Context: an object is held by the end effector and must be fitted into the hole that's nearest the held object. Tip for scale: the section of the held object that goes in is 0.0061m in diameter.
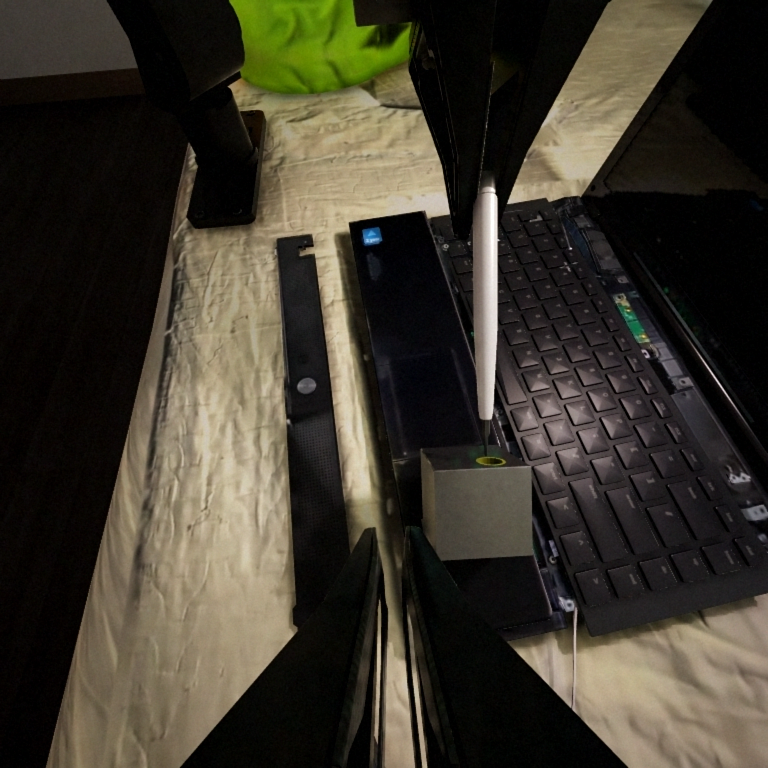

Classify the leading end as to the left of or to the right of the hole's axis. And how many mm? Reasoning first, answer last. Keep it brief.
Leading end at (485, 457), hole at (490, 461)
Gap along the axis ≈ 2.6 mm
Pushed straight in, it lands at (486, 462)
Its miss has a component of 4.6 px to the left
Scale that way ≈ 2.16 px/mm
Offset = 4.6 / 2.16 = 2.1 mm
=> 2.1 mm left
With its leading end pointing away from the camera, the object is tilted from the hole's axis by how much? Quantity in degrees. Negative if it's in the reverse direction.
3
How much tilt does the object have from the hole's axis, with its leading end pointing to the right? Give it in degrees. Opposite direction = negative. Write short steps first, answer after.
Leading end at (485, 457)
50 mm back along its center line: (485, 353)
If it were straight, that would be at (483, 353)
The difference has a component of 2.1 px to the right
At about 2.23 px/mm, that's 2.1 / 2.23 = 0.9 mm
Its rear end leans asin(0.9 / 50) = 1° that way, so its leading end points to the left
=> -1
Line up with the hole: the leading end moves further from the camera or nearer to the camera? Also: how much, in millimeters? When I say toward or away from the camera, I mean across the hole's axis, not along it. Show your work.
Leading end at (485, 457), hole at (490, 461)
Gap along the axis ≈ 2.6 mm
Pushed straight in, it lands at (486, 462)
Its miss has a component of 1.9 px nearer to the camera
Scale that way ≈ 0.6 px/mm
Offset = 1.9 / 0.6 = 3.2 mm
=> 3.2 mm further
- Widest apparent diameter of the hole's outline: 24 px
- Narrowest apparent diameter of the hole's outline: 7 px
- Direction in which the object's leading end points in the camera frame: [0.04, 0.99, 0.11]
